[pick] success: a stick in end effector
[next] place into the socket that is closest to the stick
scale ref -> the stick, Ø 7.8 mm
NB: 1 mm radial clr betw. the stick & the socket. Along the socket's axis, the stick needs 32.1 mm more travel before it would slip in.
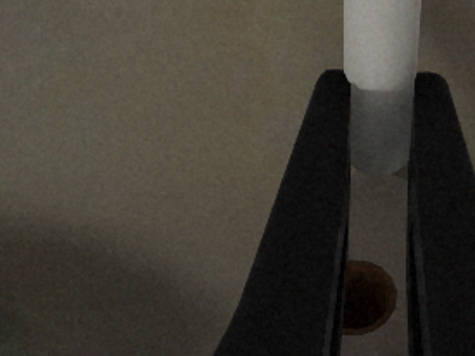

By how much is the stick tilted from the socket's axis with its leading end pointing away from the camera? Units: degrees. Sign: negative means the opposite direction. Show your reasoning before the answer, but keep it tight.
Leading end at [378, 151]
20 mm back along its center line: [381, 33]
If it were straight, that would be at [379, 33]
The difference has a component of 0.3 px closer to the camera
At about 6.77 px/mm, that's 0.3 / 6.77 = 0.0 mm
Its tail end leans asin(0.0 / 20) = 0° that way
So: 0
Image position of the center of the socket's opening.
[354, 296]
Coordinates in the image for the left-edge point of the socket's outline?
[317, 297]
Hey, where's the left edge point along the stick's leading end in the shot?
[344, 152]
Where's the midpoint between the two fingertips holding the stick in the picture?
[382, 93]
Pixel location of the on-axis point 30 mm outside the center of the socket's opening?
[352, 162]
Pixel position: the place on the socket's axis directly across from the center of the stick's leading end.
[352, 151]
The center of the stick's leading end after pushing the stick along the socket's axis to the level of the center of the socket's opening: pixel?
[376, 296]
